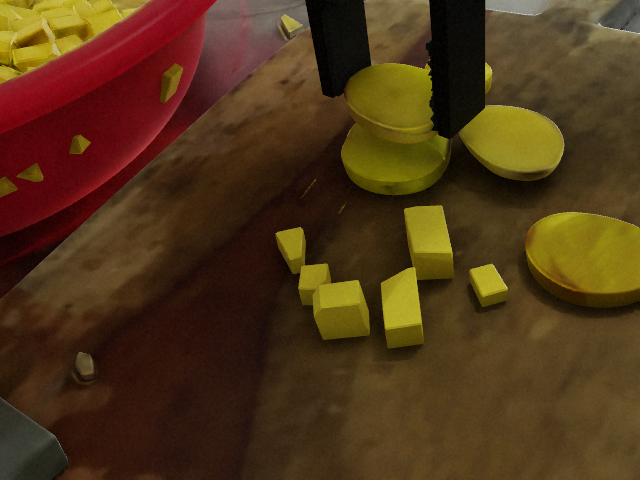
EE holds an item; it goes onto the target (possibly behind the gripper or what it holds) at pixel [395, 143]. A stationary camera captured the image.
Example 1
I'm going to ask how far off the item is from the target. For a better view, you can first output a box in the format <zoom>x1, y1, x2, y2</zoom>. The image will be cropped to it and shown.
<zoom>330, 20, 540, 230</zoom>
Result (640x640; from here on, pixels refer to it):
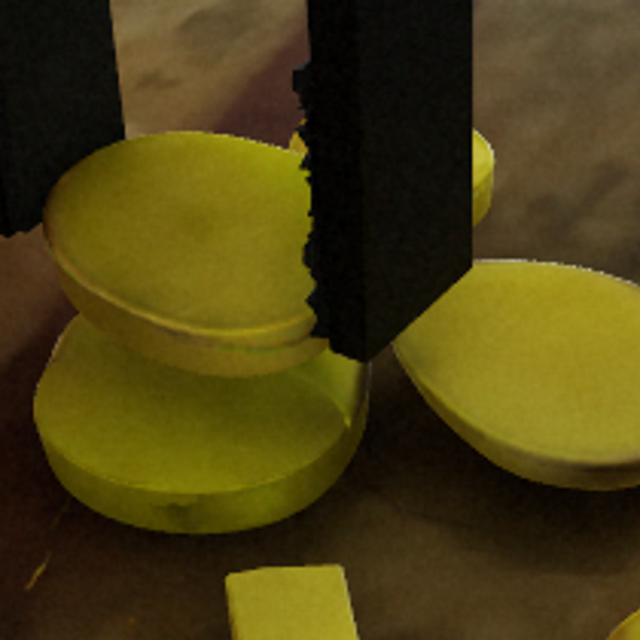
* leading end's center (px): [210, 276]
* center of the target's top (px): [199, 376]
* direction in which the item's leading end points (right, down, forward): [0.19, 0.68, 0.71]
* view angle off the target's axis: 53 deg
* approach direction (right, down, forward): [0.14, 0.73, 0.67]
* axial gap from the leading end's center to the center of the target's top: 16.2 mm
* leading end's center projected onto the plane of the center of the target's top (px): [219, 359]
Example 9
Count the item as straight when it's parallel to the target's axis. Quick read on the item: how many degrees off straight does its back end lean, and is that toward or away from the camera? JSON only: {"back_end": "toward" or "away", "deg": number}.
{"back_end": "toward", "deg": 4}
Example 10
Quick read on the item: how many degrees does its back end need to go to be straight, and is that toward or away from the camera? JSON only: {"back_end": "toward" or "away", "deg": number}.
{"back_end": "away", "deg": 4}
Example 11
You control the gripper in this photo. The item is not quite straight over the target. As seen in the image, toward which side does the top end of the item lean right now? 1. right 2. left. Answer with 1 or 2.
2
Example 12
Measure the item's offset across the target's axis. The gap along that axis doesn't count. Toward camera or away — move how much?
3.9 mm toward the camera.
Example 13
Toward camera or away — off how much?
3.9 mm away from the camera.
